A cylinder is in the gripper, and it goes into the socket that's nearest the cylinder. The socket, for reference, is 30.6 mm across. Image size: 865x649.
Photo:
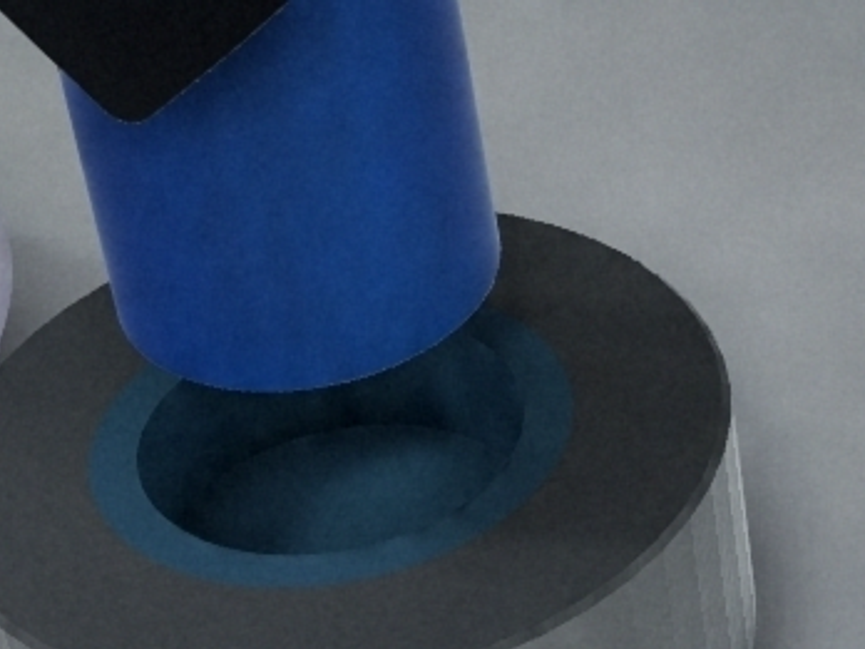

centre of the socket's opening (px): (329,431)
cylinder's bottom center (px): (308,279)
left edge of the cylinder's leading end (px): (117,316)
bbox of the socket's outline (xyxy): [137, 315, 522, 555]
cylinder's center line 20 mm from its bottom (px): (265,55)
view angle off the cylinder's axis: 56°
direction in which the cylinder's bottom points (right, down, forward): [0.15, 0.76, 0.64]
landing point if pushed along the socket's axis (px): (333,407)
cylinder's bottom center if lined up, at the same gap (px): (304,302)
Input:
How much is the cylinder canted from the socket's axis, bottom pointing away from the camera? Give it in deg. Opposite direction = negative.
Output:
0
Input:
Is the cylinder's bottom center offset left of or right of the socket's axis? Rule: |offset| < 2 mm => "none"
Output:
none
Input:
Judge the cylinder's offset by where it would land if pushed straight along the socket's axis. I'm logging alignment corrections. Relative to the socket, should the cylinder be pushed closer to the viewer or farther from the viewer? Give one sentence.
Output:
It should be pushed closer to the viewer.
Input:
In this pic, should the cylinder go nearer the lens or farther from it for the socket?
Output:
Nearer
